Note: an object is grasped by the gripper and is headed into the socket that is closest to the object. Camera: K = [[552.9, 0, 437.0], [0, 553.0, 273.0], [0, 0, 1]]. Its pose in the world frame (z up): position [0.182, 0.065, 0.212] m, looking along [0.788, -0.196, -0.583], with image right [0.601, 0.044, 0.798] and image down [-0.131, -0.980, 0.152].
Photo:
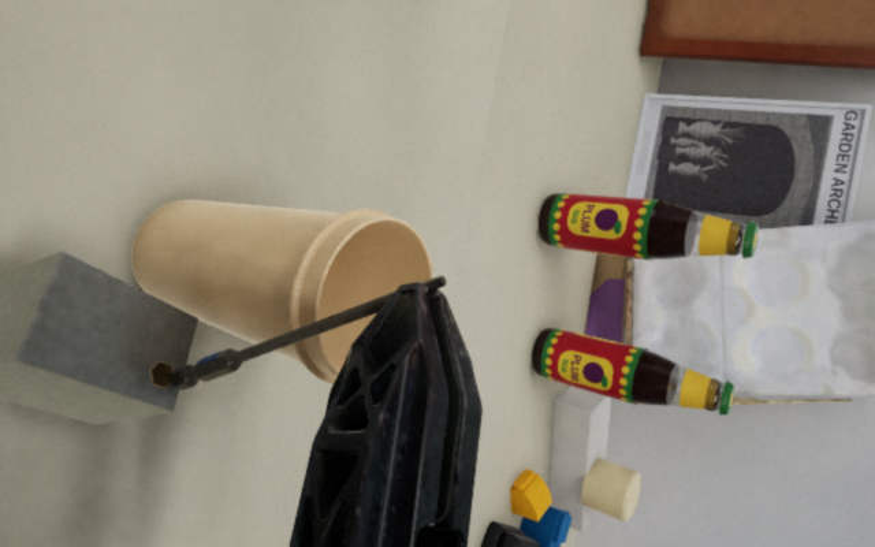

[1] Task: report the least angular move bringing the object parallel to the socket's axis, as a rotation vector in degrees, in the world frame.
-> [6, 0, -2]
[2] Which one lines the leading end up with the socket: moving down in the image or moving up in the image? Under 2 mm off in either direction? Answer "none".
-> up
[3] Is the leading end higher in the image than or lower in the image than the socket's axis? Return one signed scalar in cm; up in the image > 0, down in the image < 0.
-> -0.26
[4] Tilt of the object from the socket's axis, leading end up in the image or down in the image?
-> down
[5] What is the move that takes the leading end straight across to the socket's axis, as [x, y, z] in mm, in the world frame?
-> [-3.7, 3.1, -0.2]
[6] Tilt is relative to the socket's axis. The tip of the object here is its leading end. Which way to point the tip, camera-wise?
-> Toward the camera.
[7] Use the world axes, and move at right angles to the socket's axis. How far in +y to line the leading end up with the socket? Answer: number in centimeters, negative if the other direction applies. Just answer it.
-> +0.31
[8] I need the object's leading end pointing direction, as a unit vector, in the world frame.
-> [-0.21, -0.44, -0.87]
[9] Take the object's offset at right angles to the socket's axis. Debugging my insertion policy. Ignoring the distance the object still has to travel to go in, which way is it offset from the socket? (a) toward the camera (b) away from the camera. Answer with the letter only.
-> b
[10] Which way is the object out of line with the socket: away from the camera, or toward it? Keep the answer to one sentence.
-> It is out of line away from the camera.
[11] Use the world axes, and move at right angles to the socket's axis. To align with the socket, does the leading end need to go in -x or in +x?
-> -x
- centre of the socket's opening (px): [162, 374]
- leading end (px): [178, 380]
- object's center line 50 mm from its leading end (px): [293, 336]
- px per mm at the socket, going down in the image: 3.2
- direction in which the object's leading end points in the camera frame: [-0.84, 0.32, 0.43]
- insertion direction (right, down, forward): [-0.88, 0.22, 0.42]
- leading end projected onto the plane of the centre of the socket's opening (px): [175, 380]
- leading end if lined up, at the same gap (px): [166, 373]
